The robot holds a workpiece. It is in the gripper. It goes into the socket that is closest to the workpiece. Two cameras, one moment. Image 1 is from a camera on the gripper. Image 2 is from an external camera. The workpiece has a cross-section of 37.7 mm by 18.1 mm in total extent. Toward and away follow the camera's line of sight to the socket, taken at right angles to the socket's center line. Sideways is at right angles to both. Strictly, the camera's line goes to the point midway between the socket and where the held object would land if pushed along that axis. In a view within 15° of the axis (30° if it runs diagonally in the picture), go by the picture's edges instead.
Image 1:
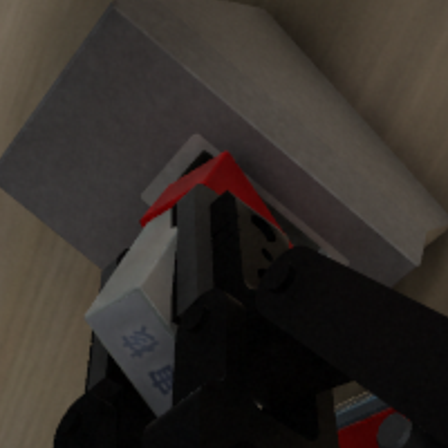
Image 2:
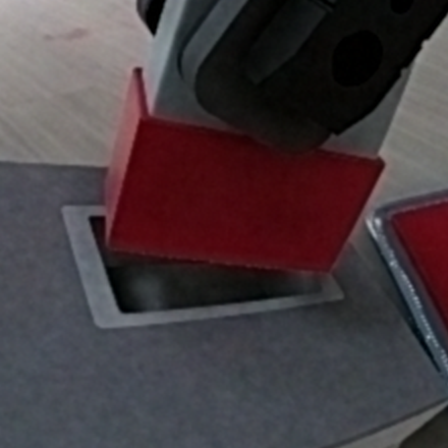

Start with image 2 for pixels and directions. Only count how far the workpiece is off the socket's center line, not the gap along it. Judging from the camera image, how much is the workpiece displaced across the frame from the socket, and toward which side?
1.6 mm toward the left
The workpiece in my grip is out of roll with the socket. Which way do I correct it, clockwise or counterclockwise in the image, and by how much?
Counterclockwise, by 15.8°.
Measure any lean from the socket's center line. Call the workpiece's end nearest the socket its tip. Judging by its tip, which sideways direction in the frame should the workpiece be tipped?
Left
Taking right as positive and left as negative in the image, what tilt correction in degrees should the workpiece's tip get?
-6.7°
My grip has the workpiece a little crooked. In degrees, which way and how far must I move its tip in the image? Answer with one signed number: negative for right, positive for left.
6.7°
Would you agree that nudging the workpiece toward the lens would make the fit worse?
No
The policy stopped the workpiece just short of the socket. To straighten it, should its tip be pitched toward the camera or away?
Its tip should be pitched away from the camera.
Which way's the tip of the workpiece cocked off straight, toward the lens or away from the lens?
Toward
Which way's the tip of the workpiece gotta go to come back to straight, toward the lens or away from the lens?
Away
